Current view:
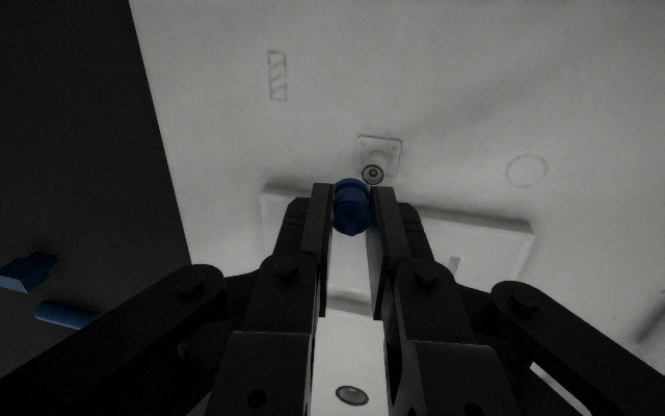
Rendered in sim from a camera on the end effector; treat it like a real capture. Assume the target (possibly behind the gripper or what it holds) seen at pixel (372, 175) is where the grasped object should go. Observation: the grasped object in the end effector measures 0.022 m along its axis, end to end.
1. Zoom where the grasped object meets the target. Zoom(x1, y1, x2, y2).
zoom(290, 120, 410, 240)
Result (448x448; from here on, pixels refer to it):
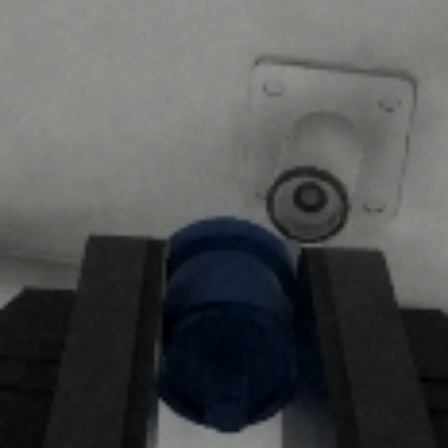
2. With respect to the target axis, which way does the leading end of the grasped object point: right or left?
left
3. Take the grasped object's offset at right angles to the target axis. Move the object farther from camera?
No
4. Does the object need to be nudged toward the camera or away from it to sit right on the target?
Toward it
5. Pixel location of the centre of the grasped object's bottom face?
(223, 282)
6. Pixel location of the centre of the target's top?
(307, 207)
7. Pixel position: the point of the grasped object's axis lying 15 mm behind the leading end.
(224, 367)
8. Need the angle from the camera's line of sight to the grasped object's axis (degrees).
29.4
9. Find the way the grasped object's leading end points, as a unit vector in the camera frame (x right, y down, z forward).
[0.04, -0.52, 0.85]
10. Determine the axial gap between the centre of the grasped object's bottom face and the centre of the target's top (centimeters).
0.97
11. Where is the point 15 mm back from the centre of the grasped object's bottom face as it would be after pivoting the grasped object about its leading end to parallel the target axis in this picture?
(192, 366)
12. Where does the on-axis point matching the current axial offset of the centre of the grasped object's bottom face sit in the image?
(294, 253)
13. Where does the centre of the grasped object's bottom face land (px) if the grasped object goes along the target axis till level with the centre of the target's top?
(240, 236)
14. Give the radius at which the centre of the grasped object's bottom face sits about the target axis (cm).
0.78
